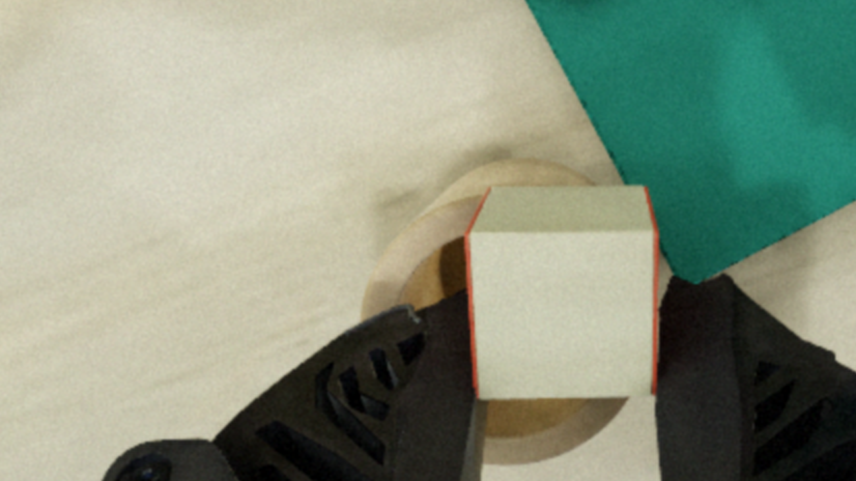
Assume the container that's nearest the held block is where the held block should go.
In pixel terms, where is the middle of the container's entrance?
(504, 336)

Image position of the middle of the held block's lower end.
(569, 257)

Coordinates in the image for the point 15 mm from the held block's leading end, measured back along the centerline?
(566, 286)

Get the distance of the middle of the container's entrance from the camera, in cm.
16.4 cm

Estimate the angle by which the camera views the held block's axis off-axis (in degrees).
20

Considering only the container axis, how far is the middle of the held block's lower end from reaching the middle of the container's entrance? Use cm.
0.3 cm

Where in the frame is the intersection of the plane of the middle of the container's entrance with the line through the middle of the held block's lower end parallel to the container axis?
(569, 253)

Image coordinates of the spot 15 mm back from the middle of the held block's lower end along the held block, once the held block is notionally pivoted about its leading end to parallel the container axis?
(567, 278)

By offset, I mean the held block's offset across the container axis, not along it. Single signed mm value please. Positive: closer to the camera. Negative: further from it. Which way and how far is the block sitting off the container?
20

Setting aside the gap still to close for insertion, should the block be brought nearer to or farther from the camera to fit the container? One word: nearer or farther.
farther

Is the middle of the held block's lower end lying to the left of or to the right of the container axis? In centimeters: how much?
0.9 cm right

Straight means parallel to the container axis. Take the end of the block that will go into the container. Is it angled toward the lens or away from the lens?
Toward the lens

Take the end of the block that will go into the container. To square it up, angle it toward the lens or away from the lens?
Away from the lens
